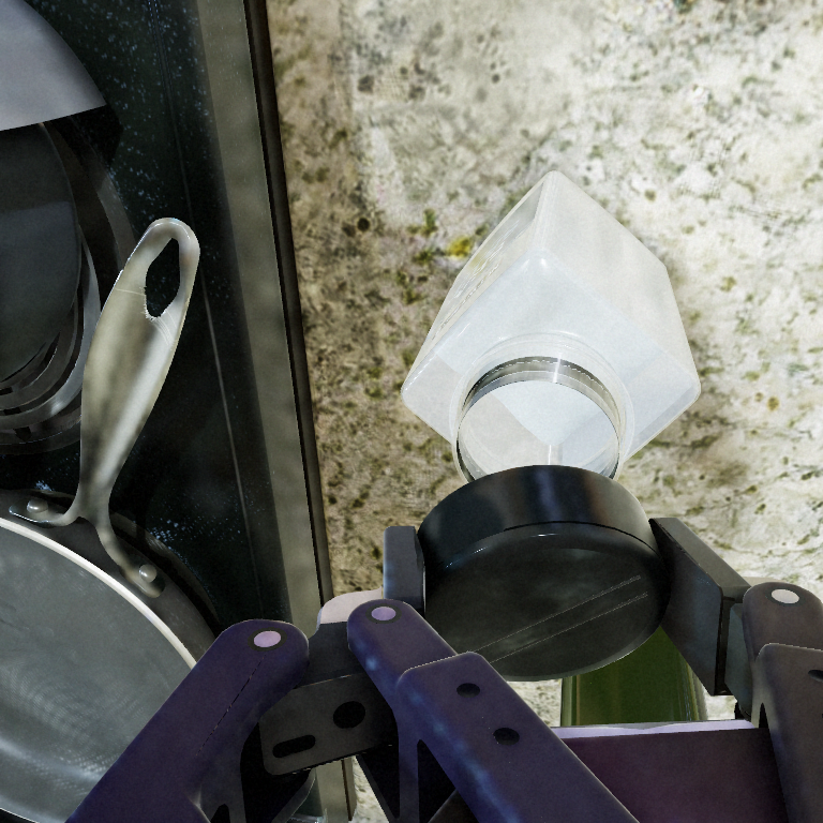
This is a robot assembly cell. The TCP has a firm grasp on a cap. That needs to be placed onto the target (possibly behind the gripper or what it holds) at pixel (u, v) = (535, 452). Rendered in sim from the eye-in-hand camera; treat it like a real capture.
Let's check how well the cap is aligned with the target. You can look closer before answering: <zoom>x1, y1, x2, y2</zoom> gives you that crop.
<zoom>330, 340, 750, 760</zoom>
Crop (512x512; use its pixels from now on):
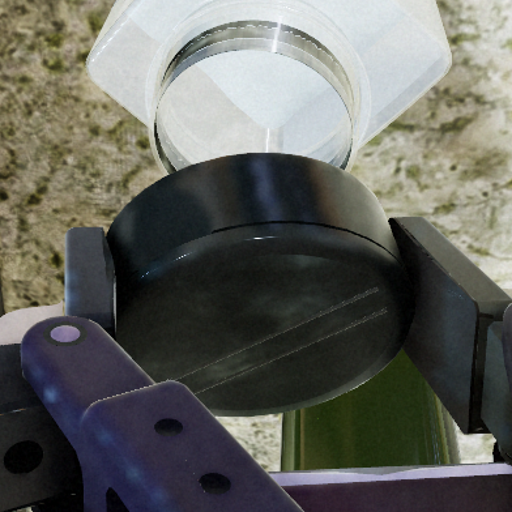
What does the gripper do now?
Swing the cap's rear end 14° left and 11° closer to the camera, pivoting on its leading end. Move the cap 1 mm left. Then slide it straight on.
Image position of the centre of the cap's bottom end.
(242, 252)
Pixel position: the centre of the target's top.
(250, 138)
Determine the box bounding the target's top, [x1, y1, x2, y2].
[147, 44, 358, 221]
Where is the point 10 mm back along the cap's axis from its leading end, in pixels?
(251, 295)
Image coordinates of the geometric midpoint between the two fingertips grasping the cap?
(243, 264)
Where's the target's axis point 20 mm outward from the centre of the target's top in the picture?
(244, 187)
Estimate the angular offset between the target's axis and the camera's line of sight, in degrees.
32
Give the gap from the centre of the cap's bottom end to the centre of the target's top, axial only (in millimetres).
42
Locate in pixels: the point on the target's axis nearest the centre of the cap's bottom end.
(236, 253)
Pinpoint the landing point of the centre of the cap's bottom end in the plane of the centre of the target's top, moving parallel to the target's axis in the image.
(255, 137)
